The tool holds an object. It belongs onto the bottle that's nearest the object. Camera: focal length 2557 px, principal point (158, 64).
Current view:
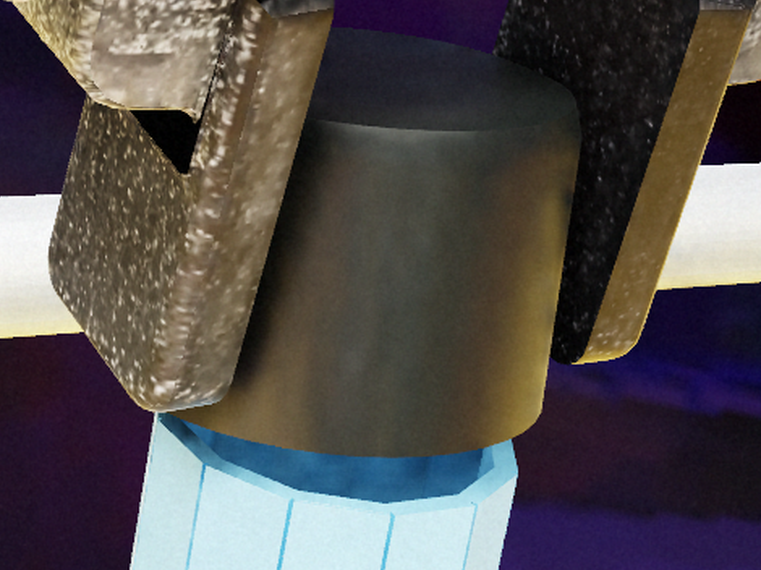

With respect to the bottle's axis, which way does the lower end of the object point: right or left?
right
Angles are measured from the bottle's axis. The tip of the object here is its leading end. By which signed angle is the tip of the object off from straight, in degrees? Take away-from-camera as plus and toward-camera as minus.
-5°
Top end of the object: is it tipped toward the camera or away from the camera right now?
away
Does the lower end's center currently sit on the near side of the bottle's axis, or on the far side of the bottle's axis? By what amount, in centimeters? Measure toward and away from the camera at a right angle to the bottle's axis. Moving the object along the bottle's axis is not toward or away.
0.09 cm to the far side
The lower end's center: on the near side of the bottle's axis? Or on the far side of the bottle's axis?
far side
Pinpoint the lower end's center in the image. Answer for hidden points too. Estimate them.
(326, 377)
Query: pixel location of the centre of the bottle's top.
(336, 423)
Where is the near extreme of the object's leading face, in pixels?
(309, 453)
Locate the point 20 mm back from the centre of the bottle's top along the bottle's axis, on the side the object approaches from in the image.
(375, 210)
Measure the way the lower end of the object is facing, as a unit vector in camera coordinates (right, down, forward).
[-0.09, 0.97, 0.22]
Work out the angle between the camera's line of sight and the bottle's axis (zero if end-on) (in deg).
65
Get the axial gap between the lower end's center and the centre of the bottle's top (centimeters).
0.37
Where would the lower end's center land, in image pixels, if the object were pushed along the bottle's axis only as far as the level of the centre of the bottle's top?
(319, 416)
